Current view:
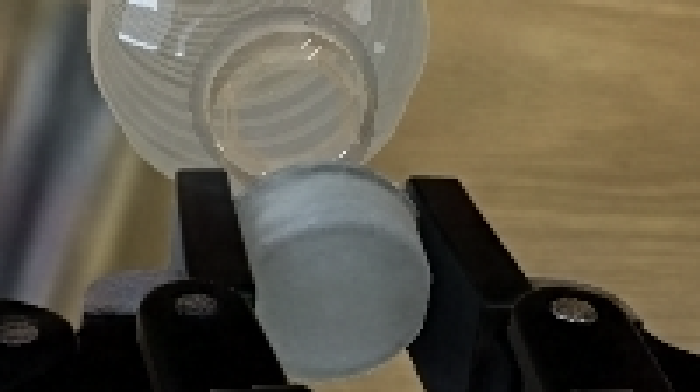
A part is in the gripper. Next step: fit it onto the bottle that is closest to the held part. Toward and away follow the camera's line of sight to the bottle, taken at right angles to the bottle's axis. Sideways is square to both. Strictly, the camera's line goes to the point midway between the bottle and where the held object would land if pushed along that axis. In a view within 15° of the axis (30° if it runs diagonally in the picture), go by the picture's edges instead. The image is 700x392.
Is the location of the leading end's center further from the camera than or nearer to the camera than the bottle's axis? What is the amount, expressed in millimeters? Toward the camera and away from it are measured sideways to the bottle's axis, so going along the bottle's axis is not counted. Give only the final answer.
further, 7 mm
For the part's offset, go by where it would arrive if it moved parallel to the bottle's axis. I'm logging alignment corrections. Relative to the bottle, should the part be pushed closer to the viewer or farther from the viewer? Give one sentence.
It should be pushed closer to the viewer.
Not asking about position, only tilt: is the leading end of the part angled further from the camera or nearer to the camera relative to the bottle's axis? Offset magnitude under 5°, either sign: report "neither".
nearer
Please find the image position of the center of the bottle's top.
(294, 124)
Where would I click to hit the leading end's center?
(316, 250)
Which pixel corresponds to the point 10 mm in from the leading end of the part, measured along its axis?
(327, 296)
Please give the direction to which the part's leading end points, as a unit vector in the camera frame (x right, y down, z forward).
[-0.04, -0.53, 0.85]
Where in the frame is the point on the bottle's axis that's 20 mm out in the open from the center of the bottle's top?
(315, 175)
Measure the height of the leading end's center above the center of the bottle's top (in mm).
28 mm
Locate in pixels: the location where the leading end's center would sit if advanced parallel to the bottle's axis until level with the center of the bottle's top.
(286, 169)
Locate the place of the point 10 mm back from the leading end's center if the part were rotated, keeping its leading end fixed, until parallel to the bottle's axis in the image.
(328, 286)
